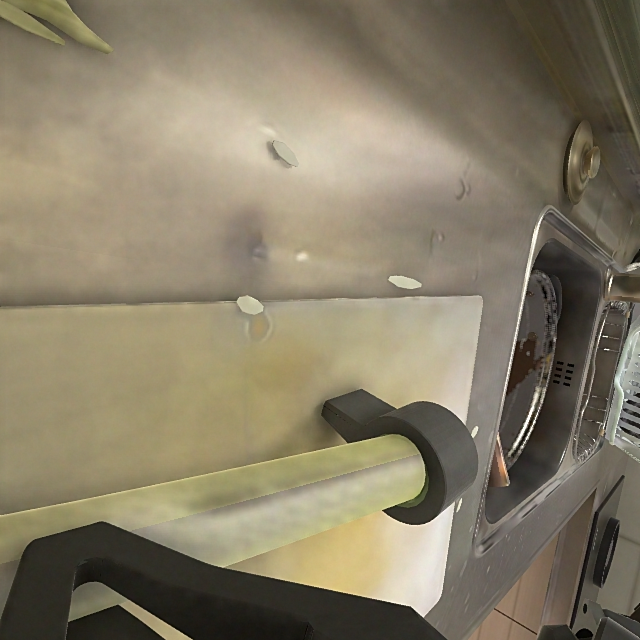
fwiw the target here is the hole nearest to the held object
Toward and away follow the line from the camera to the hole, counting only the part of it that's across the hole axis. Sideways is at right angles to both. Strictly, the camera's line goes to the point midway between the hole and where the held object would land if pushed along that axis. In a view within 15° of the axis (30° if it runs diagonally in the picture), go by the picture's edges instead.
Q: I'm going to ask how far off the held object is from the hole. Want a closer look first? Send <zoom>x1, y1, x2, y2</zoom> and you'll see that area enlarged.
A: <zoom>230, 390, 480, 640</zoom>
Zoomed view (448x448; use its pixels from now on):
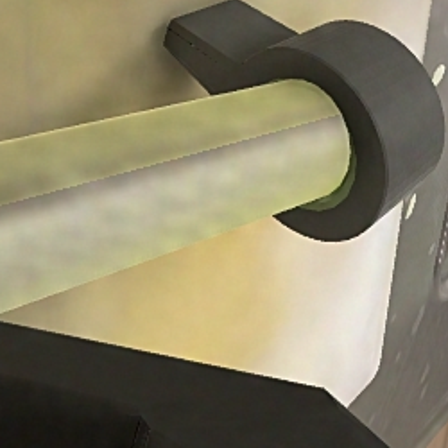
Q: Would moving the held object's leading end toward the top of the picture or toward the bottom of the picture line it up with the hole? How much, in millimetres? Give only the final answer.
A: down, 0.6 mm
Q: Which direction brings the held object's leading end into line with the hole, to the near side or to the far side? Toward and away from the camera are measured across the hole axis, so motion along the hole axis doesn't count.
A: far side
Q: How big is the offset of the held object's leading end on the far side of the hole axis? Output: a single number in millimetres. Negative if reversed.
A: -5.1
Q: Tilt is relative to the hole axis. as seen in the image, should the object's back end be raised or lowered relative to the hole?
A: it should be lowered.
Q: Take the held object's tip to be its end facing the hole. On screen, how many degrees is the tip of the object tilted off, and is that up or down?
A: 10°, down
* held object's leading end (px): (303, 137)
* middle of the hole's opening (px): (297, 143)
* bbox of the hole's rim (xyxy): [252, 85, 349, 202]
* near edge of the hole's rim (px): (337, 120)
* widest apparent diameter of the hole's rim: 126 px
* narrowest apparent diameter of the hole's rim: 87 px
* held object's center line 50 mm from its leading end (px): (143, 177)
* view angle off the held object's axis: 40°
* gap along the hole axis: 2.6 mm
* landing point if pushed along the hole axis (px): (310, 133)
